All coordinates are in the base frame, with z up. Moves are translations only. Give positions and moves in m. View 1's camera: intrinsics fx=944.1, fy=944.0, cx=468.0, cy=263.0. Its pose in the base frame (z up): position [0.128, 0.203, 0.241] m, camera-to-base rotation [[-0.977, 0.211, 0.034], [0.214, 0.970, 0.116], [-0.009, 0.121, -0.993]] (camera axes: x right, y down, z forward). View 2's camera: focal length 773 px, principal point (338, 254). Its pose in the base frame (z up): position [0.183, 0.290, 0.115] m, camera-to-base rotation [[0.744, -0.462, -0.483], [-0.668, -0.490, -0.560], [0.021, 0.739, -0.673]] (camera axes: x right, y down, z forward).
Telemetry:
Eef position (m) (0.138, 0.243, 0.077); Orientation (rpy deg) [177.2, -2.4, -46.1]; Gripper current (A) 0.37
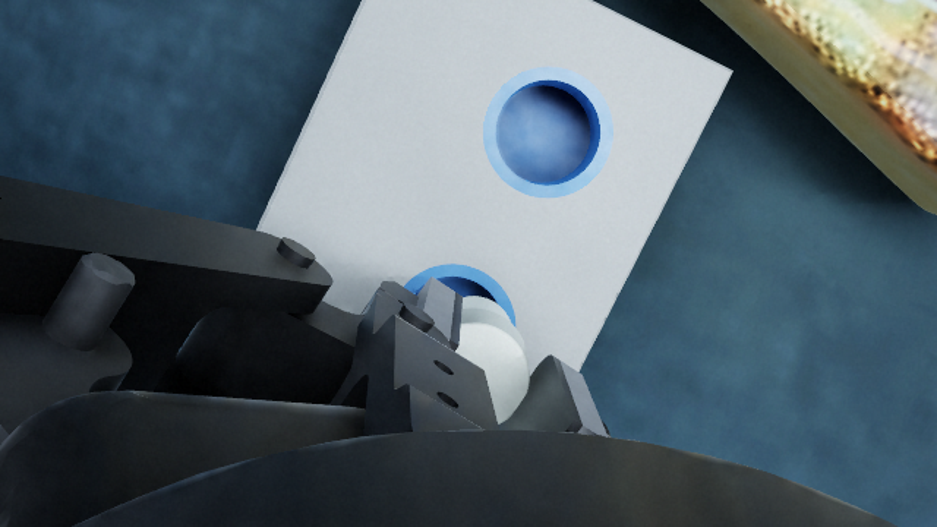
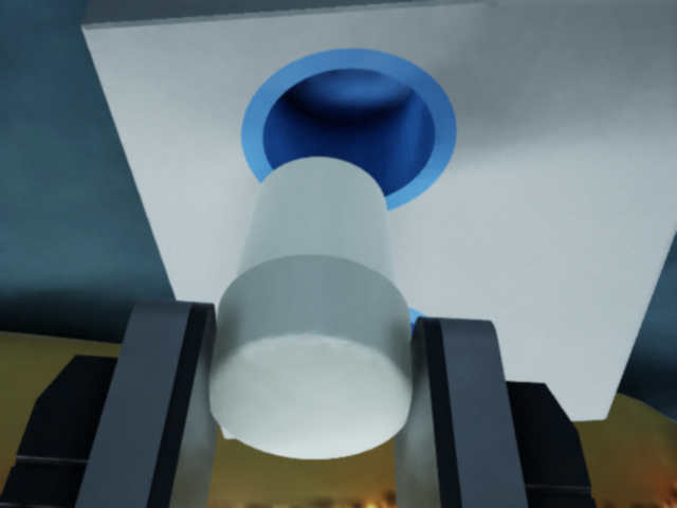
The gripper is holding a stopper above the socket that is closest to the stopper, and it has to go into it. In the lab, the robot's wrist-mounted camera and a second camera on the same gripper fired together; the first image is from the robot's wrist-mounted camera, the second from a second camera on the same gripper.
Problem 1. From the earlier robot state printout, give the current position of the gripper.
(0.138, 0.243, 0.077)

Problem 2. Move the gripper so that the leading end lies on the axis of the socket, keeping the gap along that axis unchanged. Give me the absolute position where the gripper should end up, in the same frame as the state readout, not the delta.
(0.143, 0.242, 0.077)

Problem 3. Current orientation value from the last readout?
[177.2, -2.4, -46.1]
